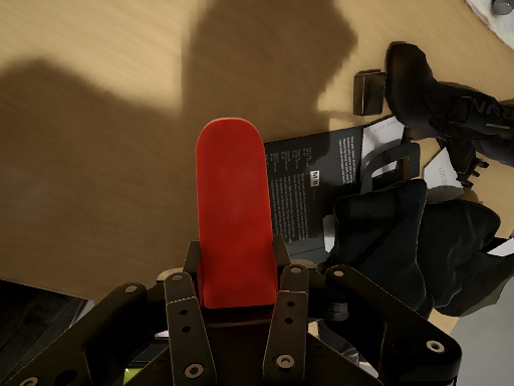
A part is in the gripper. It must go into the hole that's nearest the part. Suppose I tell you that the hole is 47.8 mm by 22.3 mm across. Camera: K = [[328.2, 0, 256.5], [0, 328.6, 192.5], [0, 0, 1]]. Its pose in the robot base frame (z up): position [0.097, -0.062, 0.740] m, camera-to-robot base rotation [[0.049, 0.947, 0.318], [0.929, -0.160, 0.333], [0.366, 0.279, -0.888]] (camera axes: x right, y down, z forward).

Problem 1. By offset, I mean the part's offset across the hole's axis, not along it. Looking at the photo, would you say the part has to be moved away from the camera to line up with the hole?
No

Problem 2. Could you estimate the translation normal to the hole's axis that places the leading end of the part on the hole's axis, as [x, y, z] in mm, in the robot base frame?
[0.0, -0.7, 3.0]

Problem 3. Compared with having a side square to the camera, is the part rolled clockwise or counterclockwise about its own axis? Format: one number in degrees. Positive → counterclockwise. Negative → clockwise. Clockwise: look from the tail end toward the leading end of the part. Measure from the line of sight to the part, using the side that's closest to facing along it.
-2

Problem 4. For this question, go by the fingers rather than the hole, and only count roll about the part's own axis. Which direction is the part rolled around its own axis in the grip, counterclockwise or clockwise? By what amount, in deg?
clockwise, 1°

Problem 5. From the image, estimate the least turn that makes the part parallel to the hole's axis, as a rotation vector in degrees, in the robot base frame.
[0, 0, 0]

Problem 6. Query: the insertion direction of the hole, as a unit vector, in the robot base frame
[1.00, -0.02, 0.00]

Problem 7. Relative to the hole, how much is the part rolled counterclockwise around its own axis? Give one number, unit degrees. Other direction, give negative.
-18

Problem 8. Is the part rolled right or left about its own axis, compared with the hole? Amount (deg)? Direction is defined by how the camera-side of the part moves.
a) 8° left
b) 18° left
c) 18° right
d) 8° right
b

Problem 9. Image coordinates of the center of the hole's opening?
(241, 308)

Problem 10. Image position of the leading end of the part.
(240, 298)

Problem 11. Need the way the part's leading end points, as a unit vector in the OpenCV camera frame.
[0.04, 0.95, 0.32]

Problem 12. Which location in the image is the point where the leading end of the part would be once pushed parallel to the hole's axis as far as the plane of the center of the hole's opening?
(240, 304)
